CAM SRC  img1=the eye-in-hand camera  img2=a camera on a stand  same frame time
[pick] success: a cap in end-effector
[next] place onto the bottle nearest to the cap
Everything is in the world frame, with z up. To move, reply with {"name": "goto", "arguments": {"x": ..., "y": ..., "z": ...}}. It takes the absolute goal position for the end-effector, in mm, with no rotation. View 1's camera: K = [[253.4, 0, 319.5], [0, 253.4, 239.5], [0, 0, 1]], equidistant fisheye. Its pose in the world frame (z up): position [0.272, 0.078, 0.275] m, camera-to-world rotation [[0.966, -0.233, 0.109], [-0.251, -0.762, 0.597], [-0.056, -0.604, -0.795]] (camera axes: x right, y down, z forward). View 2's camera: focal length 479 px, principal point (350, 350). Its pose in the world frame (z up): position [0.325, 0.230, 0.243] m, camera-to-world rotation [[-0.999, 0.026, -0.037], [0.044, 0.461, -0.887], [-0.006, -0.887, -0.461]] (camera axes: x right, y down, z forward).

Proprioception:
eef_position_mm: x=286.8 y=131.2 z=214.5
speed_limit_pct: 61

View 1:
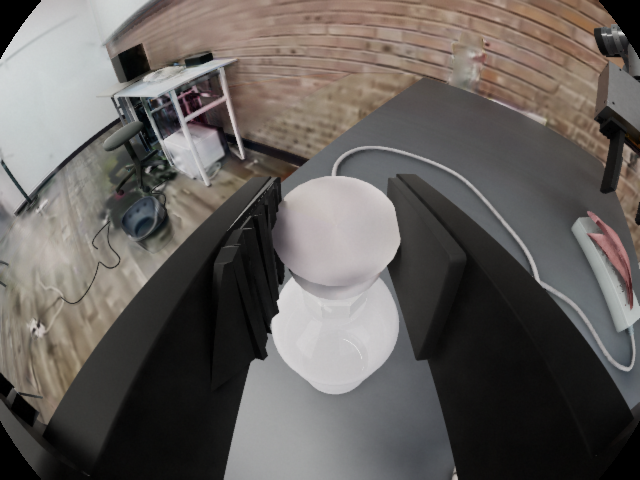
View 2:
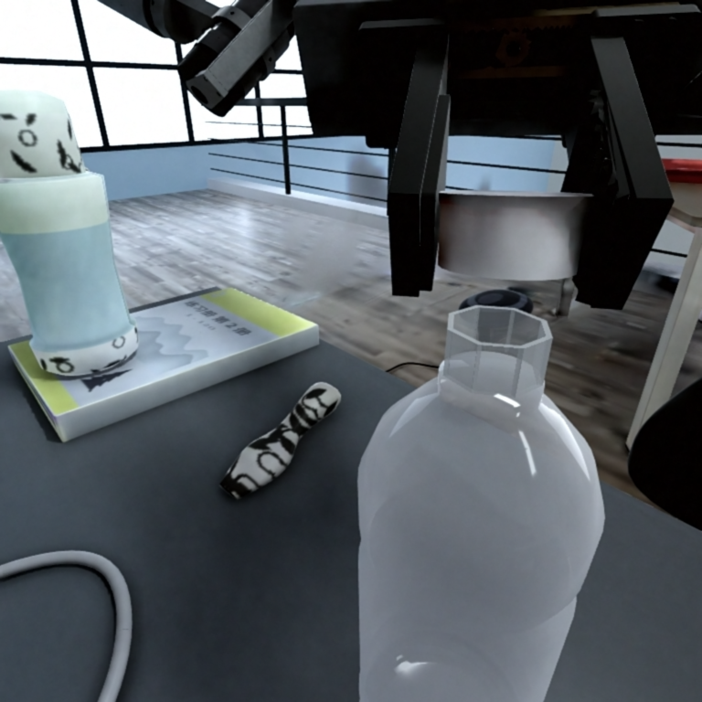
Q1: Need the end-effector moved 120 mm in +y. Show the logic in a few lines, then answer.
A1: Now at x=286.8 y=131.2 z=214.5
Move by x=0.0 y=120.0 z=0.0
x: 286.8 + 0.0 = 286.8
y: 131.2 + 120.0 = 251.2
z: 214.5 + 0.0 = 214.5
=> {"name": "goto", "arguments": {"x": 286.8, "y": 251.2, "z": 214.5}}
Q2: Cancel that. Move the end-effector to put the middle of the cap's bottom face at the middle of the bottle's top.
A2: {"name": "goto", "arguments": {"x": 286.5, "y": 131.4, "z": 199.5}}
